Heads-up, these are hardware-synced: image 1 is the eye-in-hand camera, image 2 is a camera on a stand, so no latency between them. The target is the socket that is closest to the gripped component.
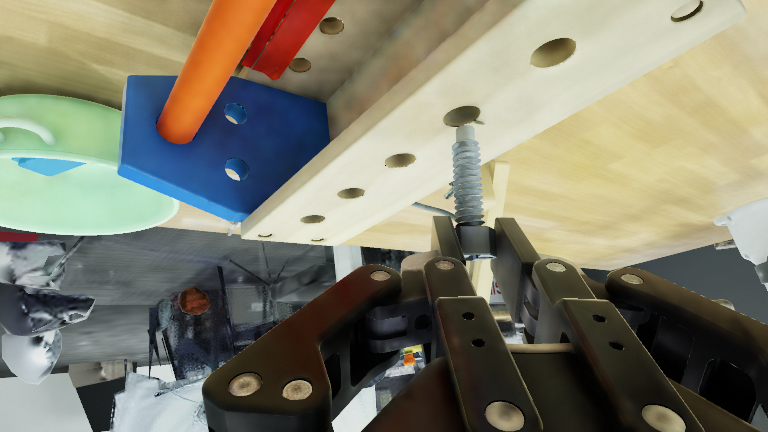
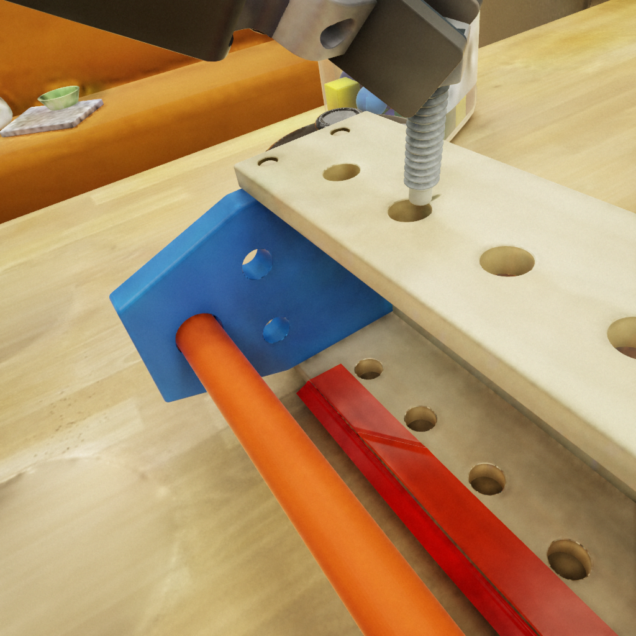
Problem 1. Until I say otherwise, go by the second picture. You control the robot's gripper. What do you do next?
Tilt the gripped component's rear end 5 deg left and 8 deg away from the camera, pivoting on its leading end. Shift the gripped component 3.4 mm left. Then push it straight in.
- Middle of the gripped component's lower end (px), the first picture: [464, 128]
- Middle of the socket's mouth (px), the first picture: [462, 116]
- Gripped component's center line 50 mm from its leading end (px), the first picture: [471, 254]
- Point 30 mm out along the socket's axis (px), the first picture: [477, 186]
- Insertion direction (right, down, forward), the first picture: [-0.13, -0.93, 0.33]
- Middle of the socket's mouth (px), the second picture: [409, 209]
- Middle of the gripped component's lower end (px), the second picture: [420, 199]
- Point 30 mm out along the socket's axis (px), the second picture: [405, 119]
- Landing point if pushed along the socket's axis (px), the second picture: [420, 208]
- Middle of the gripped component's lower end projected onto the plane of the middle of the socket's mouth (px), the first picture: [463, 120]
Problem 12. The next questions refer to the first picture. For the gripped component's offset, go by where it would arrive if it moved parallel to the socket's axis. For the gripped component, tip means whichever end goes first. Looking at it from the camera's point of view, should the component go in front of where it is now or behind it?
front
